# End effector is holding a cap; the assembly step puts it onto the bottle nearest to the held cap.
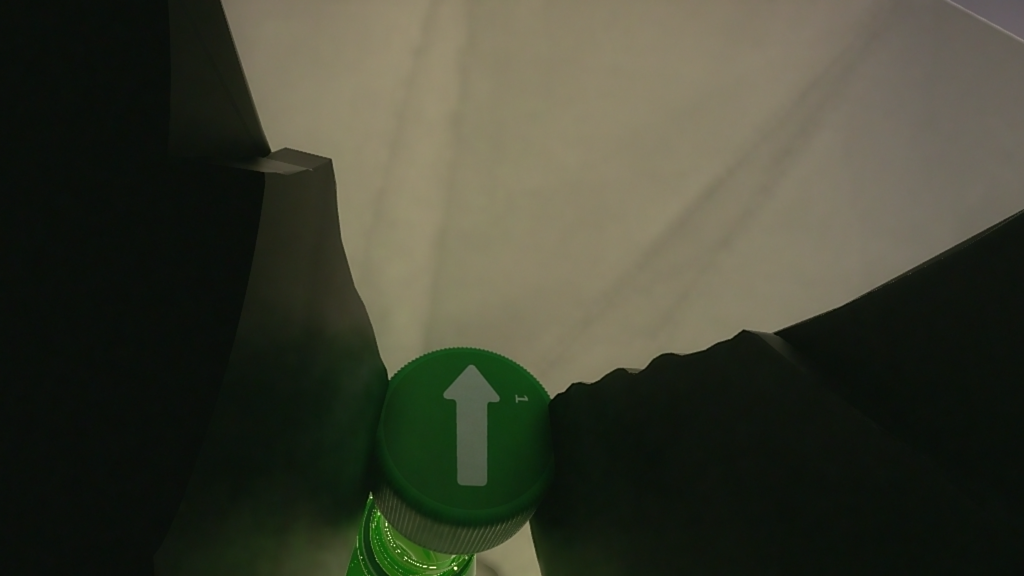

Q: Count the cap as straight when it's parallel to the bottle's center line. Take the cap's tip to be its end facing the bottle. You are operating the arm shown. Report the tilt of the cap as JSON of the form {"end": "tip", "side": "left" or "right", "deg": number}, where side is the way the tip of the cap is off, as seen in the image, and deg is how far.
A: {"end": "tip", "side": "right", "deg": 7}
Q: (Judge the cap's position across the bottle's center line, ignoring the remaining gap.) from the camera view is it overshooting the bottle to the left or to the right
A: to the left
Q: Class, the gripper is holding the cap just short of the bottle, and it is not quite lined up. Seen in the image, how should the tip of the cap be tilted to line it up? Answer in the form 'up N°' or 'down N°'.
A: up 3°
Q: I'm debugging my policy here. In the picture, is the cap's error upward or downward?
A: Downward
